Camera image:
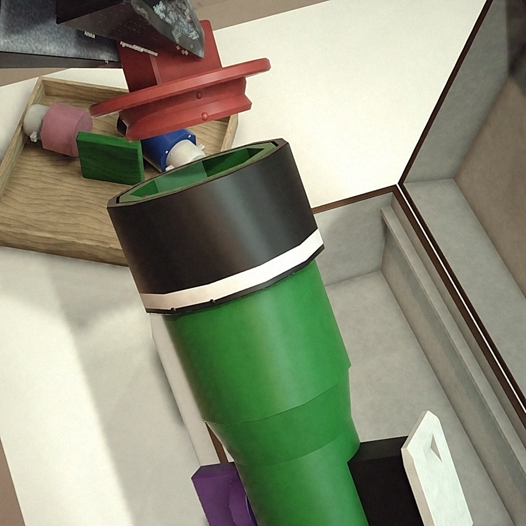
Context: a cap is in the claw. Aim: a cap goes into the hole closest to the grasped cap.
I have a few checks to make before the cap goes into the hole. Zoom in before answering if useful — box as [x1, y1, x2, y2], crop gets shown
[140, 0, 390, 250]
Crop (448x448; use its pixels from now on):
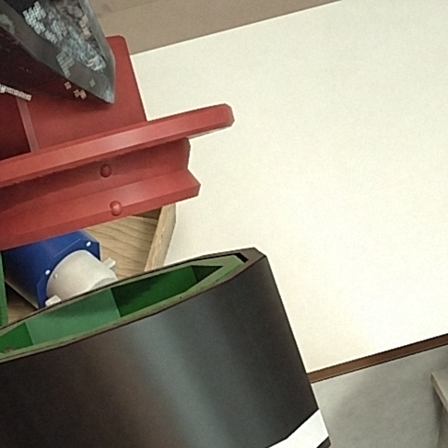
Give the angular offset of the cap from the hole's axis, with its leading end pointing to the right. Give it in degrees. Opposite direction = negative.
-4
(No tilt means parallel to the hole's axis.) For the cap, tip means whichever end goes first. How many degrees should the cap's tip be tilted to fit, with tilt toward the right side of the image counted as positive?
4°
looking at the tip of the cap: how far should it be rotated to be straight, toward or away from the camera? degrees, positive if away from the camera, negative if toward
+4°
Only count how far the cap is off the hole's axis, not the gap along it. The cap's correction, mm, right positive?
-3.0 mm
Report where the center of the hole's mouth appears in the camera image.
[101, 307]
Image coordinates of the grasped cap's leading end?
[90, 225]
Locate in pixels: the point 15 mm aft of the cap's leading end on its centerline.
[66, 141]
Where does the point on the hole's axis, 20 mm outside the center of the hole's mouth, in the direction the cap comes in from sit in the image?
[62, 199]
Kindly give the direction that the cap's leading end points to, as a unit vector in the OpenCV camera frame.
[0.26, 0.95, 0.14]
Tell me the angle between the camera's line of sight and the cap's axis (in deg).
89
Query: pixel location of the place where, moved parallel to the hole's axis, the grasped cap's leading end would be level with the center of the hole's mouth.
[118, 303]
